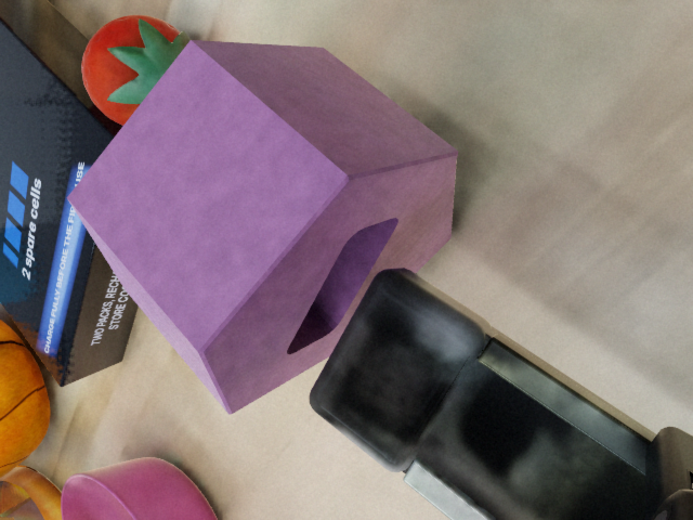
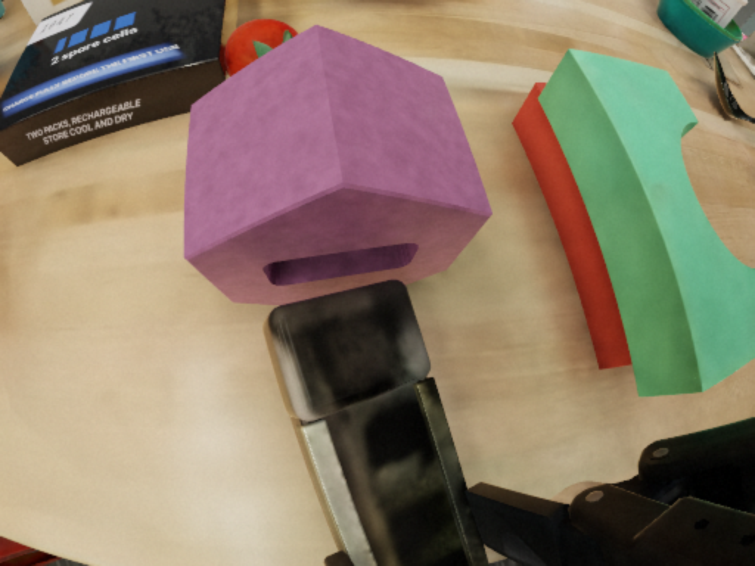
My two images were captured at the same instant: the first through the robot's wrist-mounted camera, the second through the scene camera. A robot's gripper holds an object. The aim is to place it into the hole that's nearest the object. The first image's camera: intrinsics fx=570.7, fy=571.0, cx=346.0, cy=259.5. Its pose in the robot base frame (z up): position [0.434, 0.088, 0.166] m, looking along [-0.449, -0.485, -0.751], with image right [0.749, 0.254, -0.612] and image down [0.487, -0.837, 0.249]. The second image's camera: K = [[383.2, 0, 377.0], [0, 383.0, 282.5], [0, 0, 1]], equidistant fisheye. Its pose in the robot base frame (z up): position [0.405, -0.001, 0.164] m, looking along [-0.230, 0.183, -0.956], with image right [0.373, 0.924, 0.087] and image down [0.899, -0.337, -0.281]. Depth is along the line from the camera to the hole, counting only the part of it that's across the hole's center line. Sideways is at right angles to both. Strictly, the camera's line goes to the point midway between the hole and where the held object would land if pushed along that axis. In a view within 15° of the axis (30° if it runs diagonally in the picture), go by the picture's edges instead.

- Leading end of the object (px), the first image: (351, 329)
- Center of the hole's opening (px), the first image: (341, 288)
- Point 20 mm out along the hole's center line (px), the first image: (397, 343)
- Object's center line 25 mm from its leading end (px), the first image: (435, 391)
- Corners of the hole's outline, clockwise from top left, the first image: (350, 232), (404, 214), (335, 330), (282, 359)
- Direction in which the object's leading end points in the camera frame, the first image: [-0.78, -0.52, 0.35]
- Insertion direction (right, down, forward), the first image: [-0.68, -0.64, 0.35]
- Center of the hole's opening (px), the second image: (341, 265)
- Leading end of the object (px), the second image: (332, 295)
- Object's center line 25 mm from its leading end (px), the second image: (359, 384)
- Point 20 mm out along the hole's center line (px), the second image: (353, 333)
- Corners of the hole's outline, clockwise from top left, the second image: (259, 264), (422, 240), (408, 266), (273, 287)
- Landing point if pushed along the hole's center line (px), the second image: (327, 263)
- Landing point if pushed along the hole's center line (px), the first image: (325, 304)
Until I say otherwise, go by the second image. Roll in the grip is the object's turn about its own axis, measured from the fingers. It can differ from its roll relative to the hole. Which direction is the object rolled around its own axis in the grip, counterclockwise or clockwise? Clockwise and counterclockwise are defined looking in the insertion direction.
Clockwise
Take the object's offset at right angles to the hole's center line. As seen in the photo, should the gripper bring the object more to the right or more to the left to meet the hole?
It should bring it more to the right.
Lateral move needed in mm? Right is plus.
3.9 mm
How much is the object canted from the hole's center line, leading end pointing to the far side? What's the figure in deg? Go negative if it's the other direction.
-5.2
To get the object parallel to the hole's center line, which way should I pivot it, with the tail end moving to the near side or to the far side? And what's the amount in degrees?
5.2 degrees to the near side
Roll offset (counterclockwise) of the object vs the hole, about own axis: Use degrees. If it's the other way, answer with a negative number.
-19.6
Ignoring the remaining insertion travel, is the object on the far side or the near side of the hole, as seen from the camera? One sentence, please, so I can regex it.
It is on the near side.
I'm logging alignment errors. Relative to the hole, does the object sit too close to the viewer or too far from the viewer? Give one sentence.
It sits too close to the viewer.
